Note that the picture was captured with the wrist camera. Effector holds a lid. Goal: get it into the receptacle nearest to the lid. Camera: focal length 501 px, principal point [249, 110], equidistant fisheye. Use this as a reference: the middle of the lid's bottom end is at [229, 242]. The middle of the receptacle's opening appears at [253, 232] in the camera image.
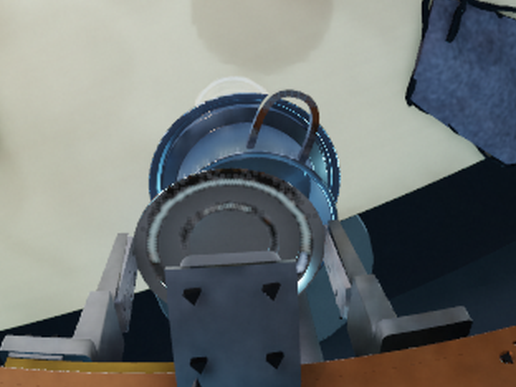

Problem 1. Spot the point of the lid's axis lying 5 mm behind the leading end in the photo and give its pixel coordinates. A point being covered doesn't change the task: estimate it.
[229, 249]
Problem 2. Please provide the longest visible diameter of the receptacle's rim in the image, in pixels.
159 px
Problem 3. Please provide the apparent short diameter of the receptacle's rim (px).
136 px
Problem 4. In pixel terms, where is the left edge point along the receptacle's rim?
[174, 242]
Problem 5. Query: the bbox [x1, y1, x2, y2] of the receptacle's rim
[173, 158, 331, 295]
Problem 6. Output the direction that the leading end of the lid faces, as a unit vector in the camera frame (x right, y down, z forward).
[-0.07, -0.36, 0.93]
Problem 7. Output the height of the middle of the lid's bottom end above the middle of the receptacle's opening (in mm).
5.8 mm
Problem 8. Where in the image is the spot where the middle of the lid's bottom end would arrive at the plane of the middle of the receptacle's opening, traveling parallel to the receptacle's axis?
[228, 234]
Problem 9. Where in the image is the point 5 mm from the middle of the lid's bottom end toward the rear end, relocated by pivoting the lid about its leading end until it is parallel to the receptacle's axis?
[229, 248]
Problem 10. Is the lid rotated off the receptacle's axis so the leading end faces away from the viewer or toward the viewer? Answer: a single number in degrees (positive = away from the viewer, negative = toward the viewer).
-6
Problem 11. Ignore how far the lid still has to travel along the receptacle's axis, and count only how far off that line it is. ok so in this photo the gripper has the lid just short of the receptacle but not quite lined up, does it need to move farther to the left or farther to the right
farther to the right
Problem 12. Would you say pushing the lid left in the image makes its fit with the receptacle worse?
Yes
